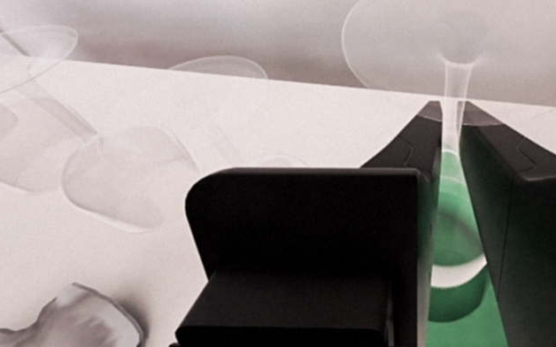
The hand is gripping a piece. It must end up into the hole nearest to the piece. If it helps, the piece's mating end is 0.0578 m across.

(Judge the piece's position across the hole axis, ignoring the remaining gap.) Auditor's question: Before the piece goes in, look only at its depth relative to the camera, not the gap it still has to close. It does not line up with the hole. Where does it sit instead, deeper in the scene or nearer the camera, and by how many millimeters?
Deeper in the scene, 10 mm
